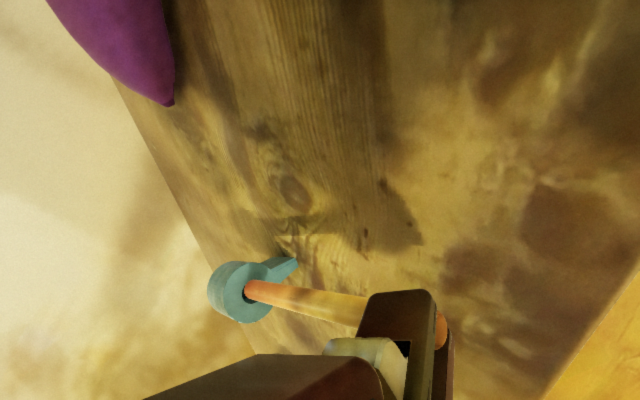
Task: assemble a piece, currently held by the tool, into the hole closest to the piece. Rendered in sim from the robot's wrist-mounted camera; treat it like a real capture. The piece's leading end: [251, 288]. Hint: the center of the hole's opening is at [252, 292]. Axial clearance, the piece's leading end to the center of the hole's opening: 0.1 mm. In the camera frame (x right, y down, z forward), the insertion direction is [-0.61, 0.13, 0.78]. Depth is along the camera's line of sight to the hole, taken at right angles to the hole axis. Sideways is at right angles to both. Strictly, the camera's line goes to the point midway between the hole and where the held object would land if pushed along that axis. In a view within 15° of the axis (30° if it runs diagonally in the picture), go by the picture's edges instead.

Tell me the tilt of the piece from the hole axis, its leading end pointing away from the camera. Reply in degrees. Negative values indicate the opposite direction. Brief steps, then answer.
Leading end at [251, 288]
50 mm back along its center line: [295, 298]
If it were straight, that would be at [293, 299]
The difference has a component of 1.4 px away from the camera
At about 1.63 px/mm, that's 1.4 / 1.63 = 0.9 mm
Its rear end leans asin(0.9 / 50) = 1° that way, so its leading end points toward the camera
Answer: -1

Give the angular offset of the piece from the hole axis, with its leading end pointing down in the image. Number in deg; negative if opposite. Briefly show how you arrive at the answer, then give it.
Leading end at [251, 288]
50 mm back along its center line: [295, 298]
If it were straight, that would be at [293, 299]
The difference has a component of 1.7 px up in the image
At about 2.1 px/mm, that's 1.7 / 2.1 = 0.8 mm
Its rear end leans asin(0.8 / 50) = 1° that way, so its leading end points down in the image
Answer: +1

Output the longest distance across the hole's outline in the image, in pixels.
23 px

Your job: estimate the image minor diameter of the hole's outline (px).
20 px

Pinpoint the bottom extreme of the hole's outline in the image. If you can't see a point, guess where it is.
[248, 303]

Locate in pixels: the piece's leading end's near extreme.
[243, 286]

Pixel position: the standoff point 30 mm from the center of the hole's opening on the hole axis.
[275, 298]

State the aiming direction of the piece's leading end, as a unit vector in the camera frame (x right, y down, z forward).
[-0.63, 0.14, 0.76]

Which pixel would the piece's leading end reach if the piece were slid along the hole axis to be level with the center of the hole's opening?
[251, 288]
